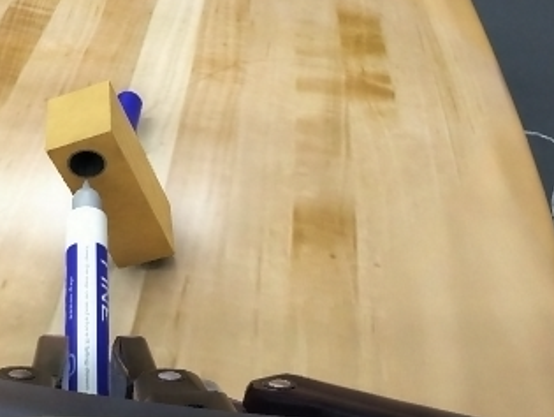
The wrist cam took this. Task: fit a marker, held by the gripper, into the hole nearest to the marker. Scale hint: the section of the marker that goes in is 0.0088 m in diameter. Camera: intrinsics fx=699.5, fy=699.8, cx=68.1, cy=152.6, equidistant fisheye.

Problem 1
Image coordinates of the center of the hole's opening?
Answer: (86,164)

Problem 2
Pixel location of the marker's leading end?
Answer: (86,180)

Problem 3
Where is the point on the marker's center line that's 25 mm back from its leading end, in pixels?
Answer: (86,247)

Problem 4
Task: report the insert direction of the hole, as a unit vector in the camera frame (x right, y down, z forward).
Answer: [0.02, -0.67, 0.74]

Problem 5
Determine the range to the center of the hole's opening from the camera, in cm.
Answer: 21.2 cm

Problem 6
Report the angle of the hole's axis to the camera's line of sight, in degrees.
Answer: 43

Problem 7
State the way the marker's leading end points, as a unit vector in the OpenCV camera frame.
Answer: [0.01, -0.72, 0.69]

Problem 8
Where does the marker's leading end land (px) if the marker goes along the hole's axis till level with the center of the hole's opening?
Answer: (86,172)

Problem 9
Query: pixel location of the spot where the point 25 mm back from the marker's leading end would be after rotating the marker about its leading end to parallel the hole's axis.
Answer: (85,244)

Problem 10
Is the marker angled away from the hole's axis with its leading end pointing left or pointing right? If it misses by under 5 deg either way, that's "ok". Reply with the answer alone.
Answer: ok

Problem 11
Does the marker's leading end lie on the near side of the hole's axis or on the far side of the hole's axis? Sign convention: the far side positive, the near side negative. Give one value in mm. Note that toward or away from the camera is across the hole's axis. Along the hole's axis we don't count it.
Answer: +3.4

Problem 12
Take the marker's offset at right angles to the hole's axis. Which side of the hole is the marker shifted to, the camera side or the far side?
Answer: The far side, 3.4 mm.

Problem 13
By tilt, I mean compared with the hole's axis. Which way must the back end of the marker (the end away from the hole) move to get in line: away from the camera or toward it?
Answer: Toward it
